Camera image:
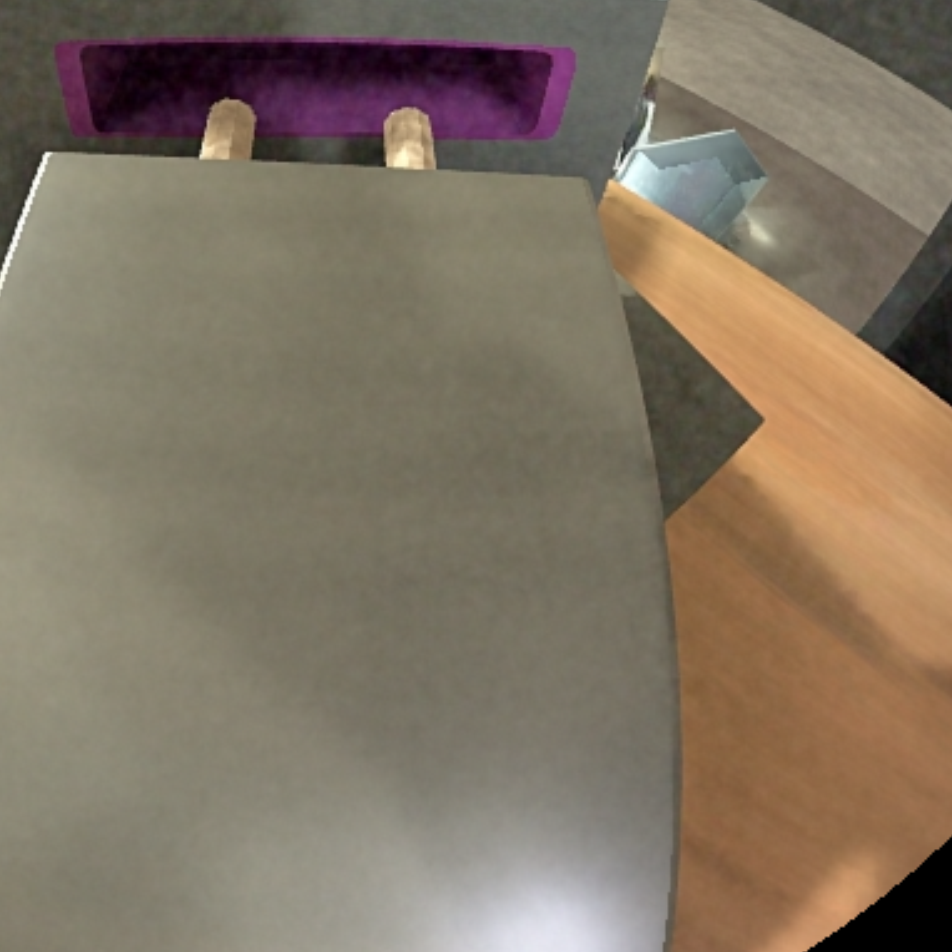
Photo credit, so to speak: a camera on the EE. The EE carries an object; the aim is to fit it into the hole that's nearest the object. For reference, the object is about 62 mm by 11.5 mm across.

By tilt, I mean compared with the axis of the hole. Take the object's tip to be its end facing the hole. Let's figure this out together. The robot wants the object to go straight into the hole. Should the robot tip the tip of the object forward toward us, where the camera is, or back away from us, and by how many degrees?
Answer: Back away from us, 10.8 degrees.
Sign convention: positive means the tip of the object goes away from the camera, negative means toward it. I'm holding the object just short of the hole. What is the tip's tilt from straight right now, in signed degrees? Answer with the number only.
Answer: -10.8
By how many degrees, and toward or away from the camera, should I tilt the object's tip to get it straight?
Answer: 10.8 degrees, away from the camera.
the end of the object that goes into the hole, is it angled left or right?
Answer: right
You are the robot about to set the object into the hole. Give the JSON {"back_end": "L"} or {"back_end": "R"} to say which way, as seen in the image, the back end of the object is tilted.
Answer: {"back_end": "L"}
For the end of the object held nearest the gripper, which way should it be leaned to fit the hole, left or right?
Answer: right
